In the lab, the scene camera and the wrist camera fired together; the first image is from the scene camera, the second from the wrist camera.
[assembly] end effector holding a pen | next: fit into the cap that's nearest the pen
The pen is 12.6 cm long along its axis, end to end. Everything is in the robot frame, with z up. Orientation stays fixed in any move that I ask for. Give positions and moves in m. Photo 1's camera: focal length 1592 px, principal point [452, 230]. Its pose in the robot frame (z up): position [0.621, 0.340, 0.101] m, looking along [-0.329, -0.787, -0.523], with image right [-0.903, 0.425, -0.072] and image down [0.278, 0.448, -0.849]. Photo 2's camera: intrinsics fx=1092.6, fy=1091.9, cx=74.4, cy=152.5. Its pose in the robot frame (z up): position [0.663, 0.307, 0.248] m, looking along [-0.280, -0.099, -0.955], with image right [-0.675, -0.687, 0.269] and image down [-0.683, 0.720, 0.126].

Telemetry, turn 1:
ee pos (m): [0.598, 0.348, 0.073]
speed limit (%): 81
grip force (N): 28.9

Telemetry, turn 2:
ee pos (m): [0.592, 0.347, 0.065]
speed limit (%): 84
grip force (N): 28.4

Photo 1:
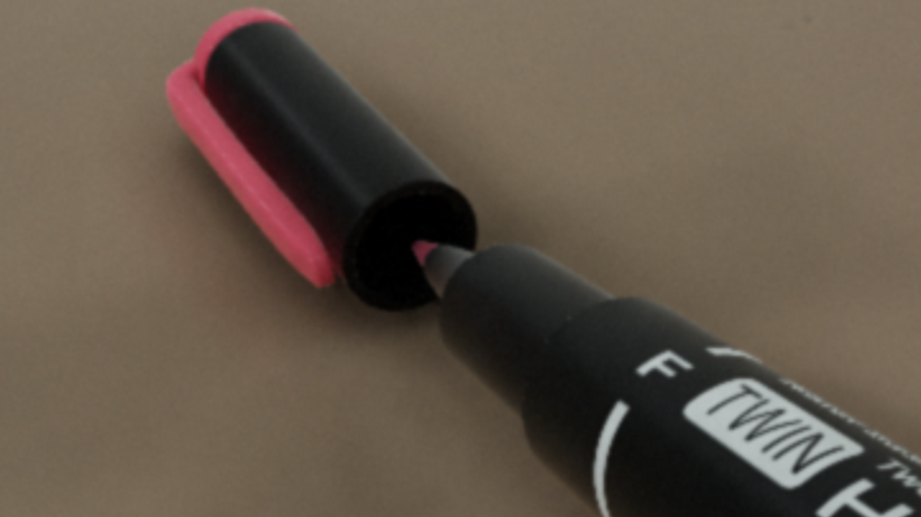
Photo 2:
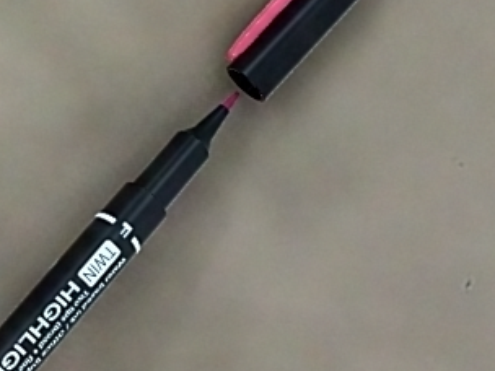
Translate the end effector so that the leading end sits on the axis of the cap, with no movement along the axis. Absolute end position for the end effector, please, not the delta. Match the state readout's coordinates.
[0.591, 0.347, 0.063]

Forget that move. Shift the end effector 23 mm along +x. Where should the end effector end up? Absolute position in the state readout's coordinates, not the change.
[0.615, 0.347, 0.065]

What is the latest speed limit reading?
84%
